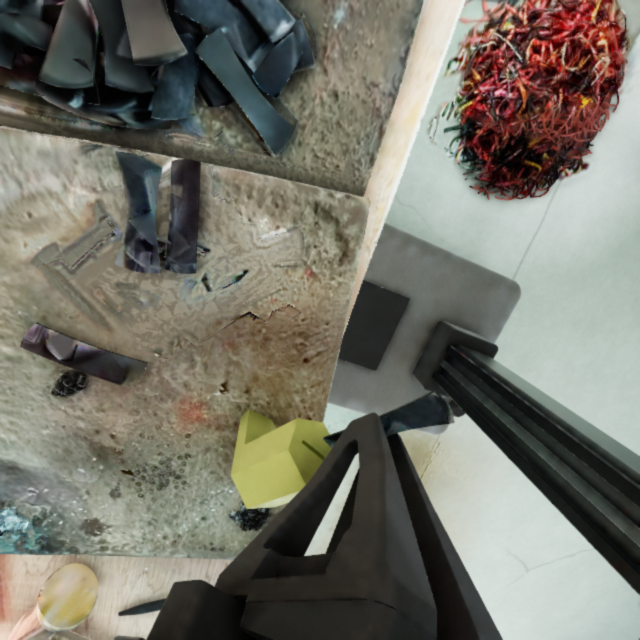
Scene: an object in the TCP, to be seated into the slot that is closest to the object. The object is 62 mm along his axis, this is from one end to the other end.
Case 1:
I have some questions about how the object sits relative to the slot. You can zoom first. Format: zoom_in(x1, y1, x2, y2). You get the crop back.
zoom_in(280, 360, 470, 550)
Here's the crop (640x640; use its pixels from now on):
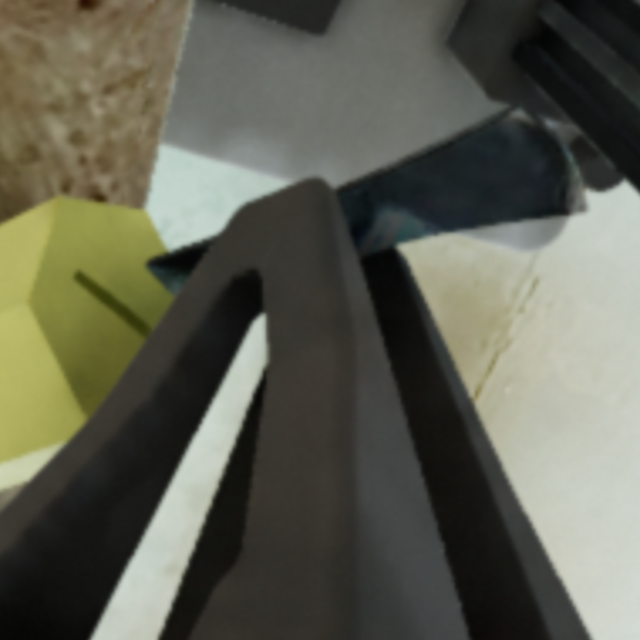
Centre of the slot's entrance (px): x=121, y=310
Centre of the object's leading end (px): x=182, y=300
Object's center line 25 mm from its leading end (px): x=318, y=247
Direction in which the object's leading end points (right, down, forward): [-0.70, 0.48, 0.52]
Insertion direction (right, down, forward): [-0.71, 0.49, 0.51]
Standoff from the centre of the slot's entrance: 5.2 mm
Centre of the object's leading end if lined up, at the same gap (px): x=147, y=299
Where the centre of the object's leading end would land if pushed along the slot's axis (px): x=156, y=311
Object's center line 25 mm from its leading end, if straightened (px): x=319, y=245

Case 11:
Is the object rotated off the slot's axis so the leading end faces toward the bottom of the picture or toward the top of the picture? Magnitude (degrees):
0°

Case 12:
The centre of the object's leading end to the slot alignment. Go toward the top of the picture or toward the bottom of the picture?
Up

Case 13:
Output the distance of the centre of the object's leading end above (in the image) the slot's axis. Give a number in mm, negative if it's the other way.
-1.8

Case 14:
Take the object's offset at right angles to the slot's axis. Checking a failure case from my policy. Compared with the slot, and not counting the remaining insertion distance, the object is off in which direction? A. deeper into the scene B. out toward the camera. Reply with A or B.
A

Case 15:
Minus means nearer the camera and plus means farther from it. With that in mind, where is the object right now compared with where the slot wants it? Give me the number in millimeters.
+7.2 mm
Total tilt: 1°
